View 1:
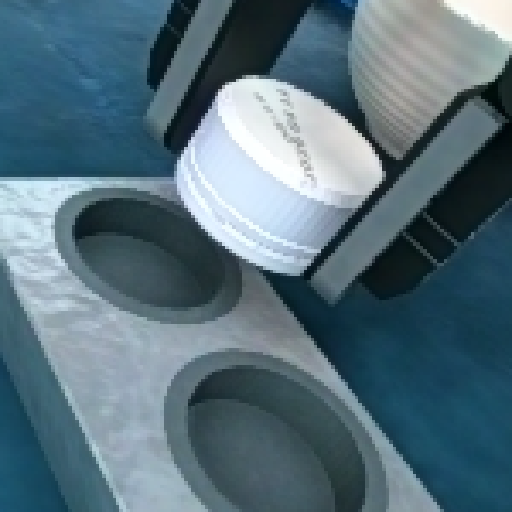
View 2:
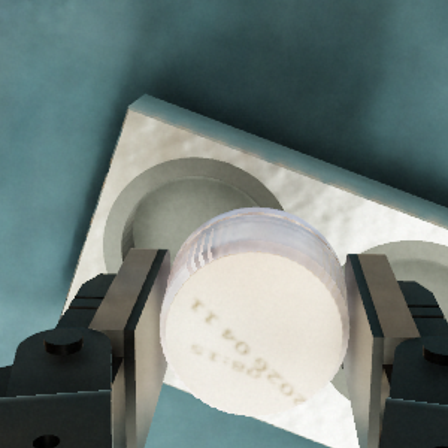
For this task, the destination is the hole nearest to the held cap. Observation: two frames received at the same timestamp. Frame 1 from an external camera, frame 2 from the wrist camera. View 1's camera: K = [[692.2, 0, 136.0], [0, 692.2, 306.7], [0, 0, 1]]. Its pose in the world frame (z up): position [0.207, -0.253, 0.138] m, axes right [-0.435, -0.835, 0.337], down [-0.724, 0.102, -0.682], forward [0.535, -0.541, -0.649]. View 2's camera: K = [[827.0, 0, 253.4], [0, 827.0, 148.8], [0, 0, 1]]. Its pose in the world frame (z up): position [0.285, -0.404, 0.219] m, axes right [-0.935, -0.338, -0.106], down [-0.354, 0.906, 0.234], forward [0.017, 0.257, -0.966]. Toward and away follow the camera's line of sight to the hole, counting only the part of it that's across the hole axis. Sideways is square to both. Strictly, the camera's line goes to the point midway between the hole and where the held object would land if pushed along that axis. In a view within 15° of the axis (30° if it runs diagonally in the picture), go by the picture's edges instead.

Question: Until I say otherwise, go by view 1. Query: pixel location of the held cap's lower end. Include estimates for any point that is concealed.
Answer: (256, 208)

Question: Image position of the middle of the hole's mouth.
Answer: (151, 250)

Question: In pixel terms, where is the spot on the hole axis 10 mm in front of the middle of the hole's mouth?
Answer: (168, 213)

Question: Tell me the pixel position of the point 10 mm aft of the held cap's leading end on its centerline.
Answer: (286, 166)

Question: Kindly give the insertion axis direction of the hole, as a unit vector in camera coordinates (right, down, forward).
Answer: [-0.34, 0.68, 0.65]

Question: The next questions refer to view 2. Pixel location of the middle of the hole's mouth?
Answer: (198, 252)

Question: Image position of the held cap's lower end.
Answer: (256, 291)

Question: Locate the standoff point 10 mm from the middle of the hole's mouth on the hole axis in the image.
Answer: (189, 269)

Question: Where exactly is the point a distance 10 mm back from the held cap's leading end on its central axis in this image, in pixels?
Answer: (255, 314)

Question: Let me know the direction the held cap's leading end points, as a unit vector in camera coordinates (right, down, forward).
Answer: [0.02, -0.22, 0.98]

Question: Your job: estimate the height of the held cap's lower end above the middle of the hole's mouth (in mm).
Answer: 22.4 mm

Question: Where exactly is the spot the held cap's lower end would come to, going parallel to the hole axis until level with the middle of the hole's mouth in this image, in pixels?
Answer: (267, 249)

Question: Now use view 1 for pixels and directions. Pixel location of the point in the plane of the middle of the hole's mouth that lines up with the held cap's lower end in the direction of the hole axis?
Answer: (206, 294)

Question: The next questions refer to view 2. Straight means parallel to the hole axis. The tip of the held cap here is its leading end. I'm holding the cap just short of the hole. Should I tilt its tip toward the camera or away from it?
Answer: Toward the camera.

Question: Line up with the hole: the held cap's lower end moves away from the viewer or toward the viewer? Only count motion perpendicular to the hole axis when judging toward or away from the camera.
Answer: away

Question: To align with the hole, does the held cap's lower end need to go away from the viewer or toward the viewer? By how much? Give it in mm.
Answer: away, 6.2 mm

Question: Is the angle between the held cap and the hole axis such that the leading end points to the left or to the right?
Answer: left

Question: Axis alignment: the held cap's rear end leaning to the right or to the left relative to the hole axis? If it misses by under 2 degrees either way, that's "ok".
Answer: right
